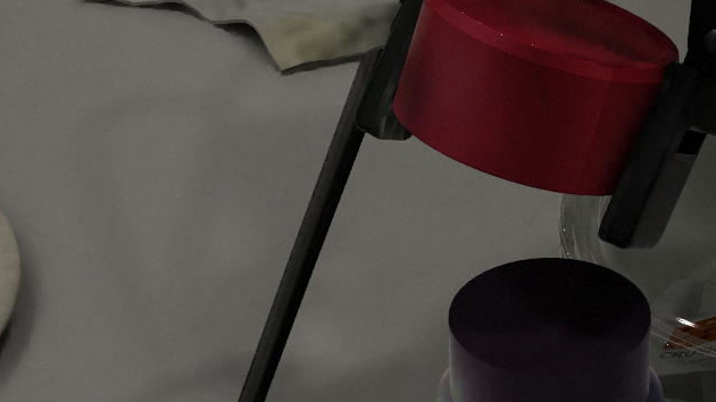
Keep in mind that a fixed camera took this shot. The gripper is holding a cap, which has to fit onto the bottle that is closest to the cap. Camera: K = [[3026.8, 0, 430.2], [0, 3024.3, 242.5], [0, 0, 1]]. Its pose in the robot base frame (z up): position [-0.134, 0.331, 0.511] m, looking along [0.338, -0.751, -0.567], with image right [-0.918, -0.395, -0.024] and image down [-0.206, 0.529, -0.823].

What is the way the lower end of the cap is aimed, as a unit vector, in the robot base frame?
[0.19, 0.32, -0.93]
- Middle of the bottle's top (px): [549, 314]
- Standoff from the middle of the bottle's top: 41.5 mm
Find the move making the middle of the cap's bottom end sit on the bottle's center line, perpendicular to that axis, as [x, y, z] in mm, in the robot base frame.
[-6.4, -0.6, 0.0]
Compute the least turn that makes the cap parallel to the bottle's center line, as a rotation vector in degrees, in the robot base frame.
[-19, 11, 0]
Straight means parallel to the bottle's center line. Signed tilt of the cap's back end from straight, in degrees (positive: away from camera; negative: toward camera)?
+13°
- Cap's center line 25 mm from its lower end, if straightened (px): [517, 33]
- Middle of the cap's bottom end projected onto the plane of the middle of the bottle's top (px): [519, 309]
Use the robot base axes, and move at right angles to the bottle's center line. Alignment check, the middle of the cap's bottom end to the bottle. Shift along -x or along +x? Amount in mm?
-x, 6.4 mm
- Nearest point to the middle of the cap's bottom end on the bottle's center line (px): [549, 146]
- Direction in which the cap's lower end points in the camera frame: [-0.28, 0.89, 0.35]
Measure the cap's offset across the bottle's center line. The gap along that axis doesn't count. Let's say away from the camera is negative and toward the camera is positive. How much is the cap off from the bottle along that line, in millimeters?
-1.9 mm
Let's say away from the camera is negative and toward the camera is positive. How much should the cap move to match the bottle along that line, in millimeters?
+1.9 mm
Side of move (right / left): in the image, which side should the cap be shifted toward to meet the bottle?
Right
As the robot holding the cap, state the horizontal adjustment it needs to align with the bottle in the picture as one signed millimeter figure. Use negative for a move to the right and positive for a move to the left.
-6.2 mm
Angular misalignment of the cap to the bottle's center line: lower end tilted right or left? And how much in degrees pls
Left, 17°
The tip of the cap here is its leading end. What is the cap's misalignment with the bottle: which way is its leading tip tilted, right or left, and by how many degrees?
Left, 17 degrees
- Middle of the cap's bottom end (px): [517, 141]
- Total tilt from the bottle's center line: 22°
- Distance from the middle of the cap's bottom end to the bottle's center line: 6.5 mm
